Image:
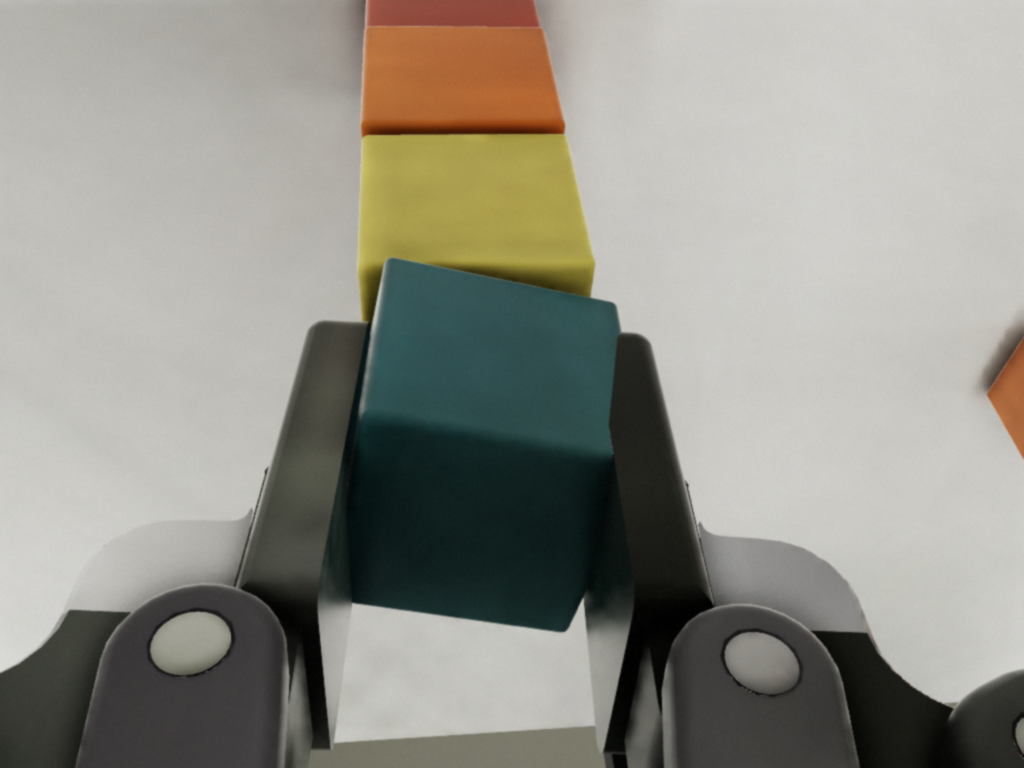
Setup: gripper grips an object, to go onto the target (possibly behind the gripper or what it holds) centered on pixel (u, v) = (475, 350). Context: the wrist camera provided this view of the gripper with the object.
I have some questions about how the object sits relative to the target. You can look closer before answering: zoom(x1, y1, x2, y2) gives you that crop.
zoom(210, 110, 720, 620)
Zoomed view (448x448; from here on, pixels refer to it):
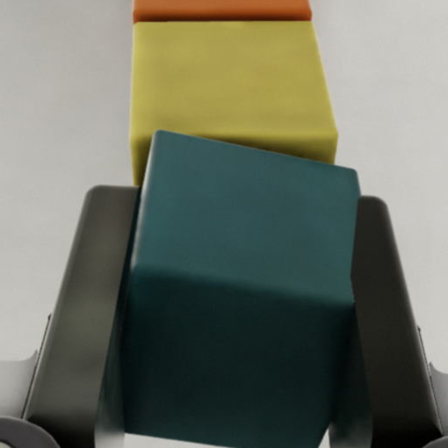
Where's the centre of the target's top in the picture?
(233, 211)
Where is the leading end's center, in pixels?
(235, 227)
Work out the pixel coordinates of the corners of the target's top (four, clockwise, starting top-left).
(127, 137), (341, 133), (321, 272), (139, 278)
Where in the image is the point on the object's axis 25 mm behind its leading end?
(233, 372)
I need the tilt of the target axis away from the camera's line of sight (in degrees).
45.1 degrees
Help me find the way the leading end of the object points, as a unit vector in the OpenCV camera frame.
[-0.02, -0.63, 0.77]
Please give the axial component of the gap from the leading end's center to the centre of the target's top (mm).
2.7 mm
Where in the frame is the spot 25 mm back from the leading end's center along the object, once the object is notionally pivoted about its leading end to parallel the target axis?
(249, 390)
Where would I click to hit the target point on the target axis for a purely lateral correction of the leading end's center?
(234, 226)
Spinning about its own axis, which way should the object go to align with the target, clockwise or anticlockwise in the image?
It should go anticlockwise.
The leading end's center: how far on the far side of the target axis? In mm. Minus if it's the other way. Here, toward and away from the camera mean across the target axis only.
+0.2
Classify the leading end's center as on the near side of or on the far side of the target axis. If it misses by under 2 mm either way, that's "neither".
neither
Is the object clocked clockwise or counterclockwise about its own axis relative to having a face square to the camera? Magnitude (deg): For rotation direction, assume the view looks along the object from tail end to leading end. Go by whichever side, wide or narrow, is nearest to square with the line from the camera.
Clockwise, 12.5 degrees
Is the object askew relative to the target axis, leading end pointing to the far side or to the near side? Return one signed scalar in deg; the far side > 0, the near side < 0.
+7.9
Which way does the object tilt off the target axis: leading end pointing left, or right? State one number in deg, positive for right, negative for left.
+3.5
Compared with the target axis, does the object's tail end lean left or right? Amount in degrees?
Left, 3.5 degrees
